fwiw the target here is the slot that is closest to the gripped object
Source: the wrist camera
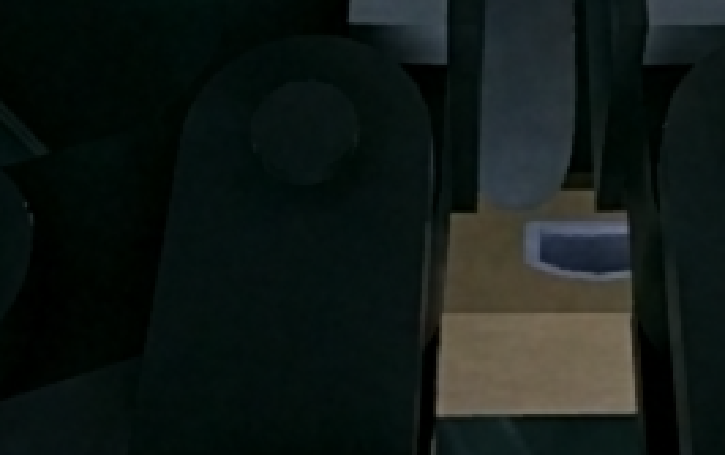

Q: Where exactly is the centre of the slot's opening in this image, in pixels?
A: [598, 250]
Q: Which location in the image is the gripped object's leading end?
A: [518, 203]
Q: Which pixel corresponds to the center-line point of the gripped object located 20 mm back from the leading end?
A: [522, 124]
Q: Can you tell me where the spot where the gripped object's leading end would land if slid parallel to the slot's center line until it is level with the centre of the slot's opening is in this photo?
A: [511, 276]
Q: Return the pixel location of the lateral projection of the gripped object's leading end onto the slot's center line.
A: [613, 176]
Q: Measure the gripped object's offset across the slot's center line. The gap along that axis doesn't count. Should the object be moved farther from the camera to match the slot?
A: Yes
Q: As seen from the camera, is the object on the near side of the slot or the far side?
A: near
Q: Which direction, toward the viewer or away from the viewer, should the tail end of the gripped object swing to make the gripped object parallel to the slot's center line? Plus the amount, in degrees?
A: 0°
